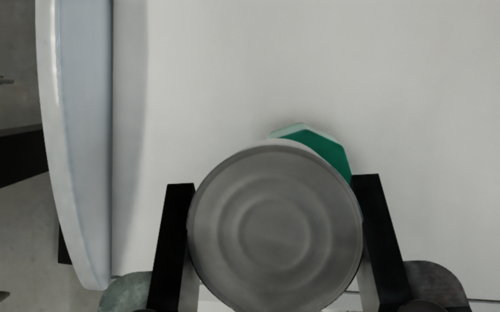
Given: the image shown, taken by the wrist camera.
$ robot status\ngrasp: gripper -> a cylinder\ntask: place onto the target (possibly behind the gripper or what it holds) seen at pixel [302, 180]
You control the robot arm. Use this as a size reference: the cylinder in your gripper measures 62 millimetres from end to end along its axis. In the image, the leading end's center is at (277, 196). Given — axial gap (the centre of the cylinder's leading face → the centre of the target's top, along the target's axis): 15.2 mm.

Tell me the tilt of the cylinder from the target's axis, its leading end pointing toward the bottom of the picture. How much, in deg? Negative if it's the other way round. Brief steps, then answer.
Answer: Leading end at (277, 196)
50 mm back along its center line: (274, 224)
If it were straight, that would be at (277, 238)
The difference has a component of 13.5 px toward the top of the picture
At about 3.63 px/mm, that's 13.5 / 3.63 = 3.7 mm
Its tail end leans asin(3.7 / 50) = 4° that way, so its leading end points toward the bottom of the picture
Final answer: +4
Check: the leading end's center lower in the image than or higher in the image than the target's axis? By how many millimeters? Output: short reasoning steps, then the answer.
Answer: Leading end at (277, 196), target at (302, 180)
Gap along the axis ≈ 15.2 mm
Pushed straight on, it lands at (277, 187)
Its miss has a component of 7.4 px toward the bottom of the picture
Scale that way ≈ 2.44 px/mm
Offset = 7.4 / 2.44 = 3.0 mm
Final answer: lower, 3.0 mm
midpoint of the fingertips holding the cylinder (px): (273, 196)
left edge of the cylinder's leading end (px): (219, 195)
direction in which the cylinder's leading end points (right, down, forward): [0.07, -0.07, 1.00]
